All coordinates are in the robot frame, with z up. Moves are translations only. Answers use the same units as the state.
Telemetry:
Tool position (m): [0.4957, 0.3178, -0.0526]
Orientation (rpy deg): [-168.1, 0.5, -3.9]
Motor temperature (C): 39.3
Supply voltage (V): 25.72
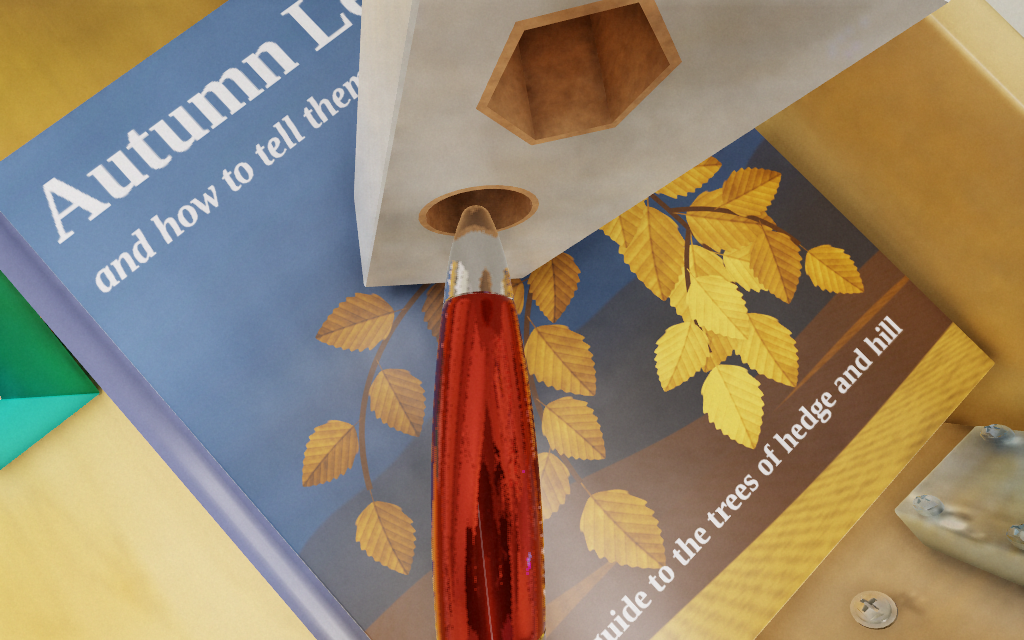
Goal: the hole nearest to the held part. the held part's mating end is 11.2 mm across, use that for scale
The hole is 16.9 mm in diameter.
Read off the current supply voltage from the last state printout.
25.72 V
